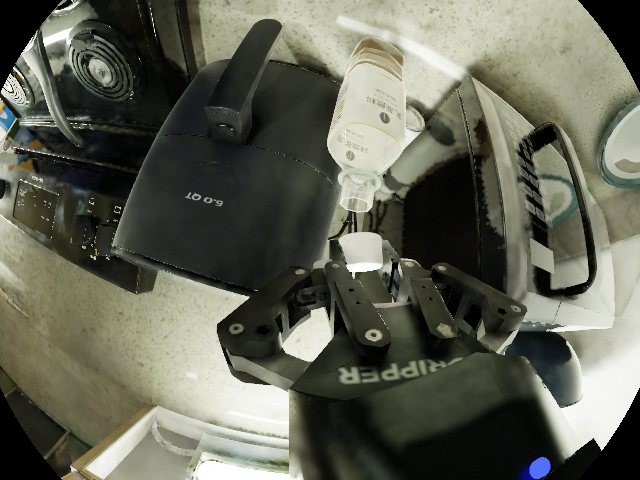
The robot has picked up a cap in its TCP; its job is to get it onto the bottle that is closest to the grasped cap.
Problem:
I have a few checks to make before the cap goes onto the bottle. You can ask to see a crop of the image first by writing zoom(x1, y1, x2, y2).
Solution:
zoom(310, 190, 420, 300)
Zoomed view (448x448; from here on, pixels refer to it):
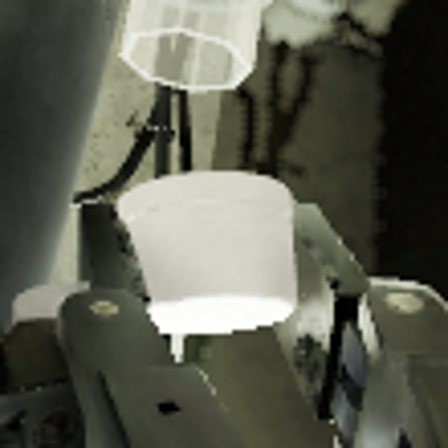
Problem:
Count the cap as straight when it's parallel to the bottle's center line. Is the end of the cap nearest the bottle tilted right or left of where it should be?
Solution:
left
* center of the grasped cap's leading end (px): (203, 201)
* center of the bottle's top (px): (185, 61)
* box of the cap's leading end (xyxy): [116, 171, 289, 226]
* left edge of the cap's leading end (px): (116, 204)
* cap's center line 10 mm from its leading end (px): (207, 258)
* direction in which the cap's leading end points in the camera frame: [-0.01, -0.95, 0.31]
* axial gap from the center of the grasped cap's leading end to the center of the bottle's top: 25.2 mm
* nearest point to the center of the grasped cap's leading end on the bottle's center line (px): (163, 194)
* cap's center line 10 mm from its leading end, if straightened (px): (194, 258)
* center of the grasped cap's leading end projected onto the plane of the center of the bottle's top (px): (224, 67)
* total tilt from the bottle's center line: 12°
